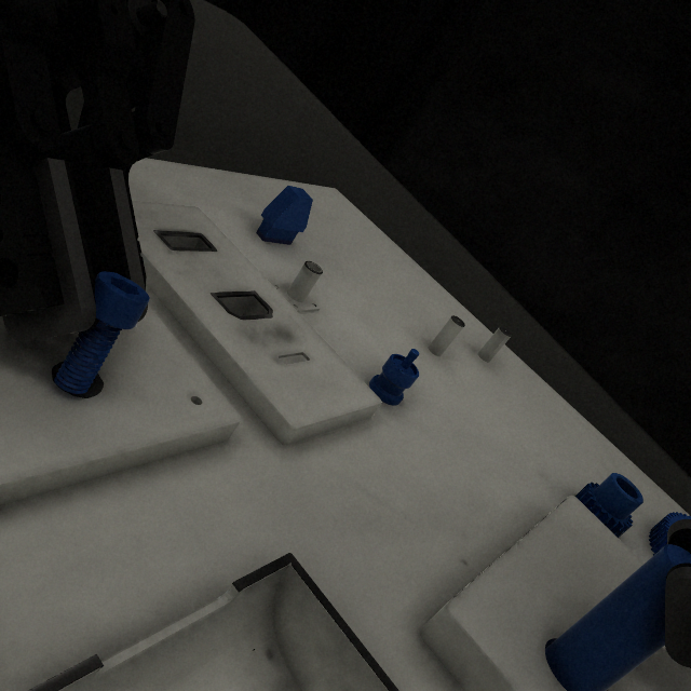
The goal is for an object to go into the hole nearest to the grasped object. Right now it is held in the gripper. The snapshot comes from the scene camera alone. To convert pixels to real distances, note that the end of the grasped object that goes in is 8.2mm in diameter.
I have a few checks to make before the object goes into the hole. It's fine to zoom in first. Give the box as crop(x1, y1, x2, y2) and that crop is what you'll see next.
crop(0, 250, 190, 440)
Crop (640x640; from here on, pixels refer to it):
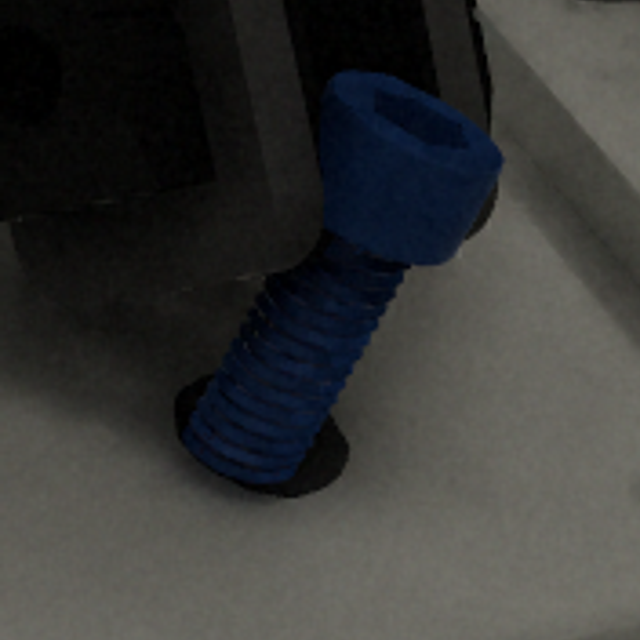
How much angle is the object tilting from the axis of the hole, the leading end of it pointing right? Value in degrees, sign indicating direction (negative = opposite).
-3
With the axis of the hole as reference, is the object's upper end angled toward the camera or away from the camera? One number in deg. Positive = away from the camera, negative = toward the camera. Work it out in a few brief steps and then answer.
If it were straight, the object would be seen about 50° from end-on
It's seen about 63° from end-on
Its upper end leans 63 - 50 = 13° away from the camera, so its leading end points toward the camera
Answer: 13
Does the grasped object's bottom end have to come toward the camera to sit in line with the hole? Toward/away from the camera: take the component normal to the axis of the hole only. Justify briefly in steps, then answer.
Leading end at (238, 452), hole at (262, 432)
Gap along the axis ≈ 1.2 mm
Pushed straight in, it lands at (232, 464)
Its miss has a component of 40.8 px toward the camera
Scale that way ≈ 8.95 px/mm
Offset = 40.8 / 8.95 = 4.6 mm
Answer: no
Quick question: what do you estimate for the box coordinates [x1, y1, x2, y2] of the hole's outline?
[200, 391, 321, 474]
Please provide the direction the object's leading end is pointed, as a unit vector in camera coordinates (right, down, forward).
[-0.54, 0.81, 0.23]
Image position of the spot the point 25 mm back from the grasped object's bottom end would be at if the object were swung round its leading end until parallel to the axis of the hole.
(366, 186)
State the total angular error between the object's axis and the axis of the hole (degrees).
13°
